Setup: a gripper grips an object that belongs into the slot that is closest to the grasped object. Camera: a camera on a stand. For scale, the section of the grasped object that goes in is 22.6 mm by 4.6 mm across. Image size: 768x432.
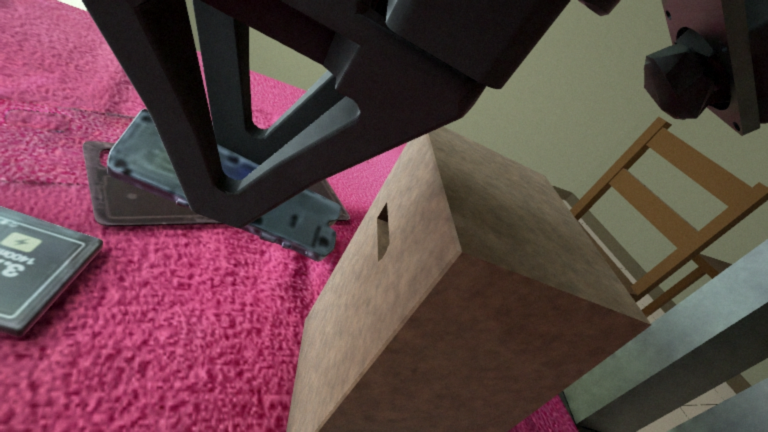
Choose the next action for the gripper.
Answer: Tilt the object's rear end 4.2 deg down in the image and 4.2 deg away from the camera, pivoting on its leading end. Roll it 21.9 deg counterclockwise, as seen from its rear end. Move the object 6.9 mm up in the image and 8.6 mm away from the camera. Then slide it straight in.
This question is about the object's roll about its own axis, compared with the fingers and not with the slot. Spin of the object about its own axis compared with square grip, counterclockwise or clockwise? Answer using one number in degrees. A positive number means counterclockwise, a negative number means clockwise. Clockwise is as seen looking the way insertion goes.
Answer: -14.4
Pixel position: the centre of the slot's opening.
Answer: (382, 231)
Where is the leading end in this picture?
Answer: (336, 235)
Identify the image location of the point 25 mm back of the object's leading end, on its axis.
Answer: (264, 203)
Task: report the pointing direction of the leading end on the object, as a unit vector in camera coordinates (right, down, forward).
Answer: [0.84, 0.41, 0.35]
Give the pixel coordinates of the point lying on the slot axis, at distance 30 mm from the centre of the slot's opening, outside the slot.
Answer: (304, 201)
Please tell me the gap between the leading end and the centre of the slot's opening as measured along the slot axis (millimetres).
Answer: 17.2
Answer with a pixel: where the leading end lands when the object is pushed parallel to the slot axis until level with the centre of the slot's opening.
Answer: (382, 251)
